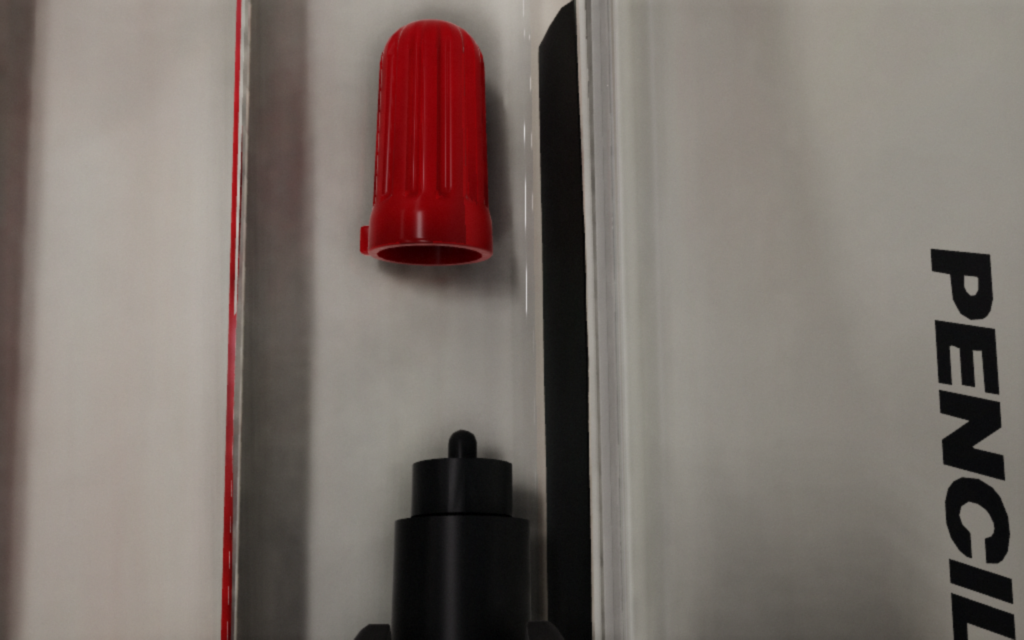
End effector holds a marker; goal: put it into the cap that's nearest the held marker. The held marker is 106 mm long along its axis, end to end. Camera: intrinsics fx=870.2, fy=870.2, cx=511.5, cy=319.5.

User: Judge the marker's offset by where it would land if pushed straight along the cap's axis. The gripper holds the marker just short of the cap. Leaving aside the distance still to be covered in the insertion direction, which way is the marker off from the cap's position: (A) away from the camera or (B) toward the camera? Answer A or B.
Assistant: B

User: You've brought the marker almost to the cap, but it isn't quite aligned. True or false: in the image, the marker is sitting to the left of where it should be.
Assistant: False

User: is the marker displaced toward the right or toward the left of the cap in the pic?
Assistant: toward the right

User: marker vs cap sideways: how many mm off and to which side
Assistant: 4.8 mm, right

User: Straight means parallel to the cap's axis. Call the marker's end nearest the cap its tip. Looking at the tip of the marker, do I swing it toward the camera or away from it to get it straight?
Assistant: Toward

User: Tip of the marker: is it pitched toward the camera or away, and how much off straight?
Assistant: Away, 12°
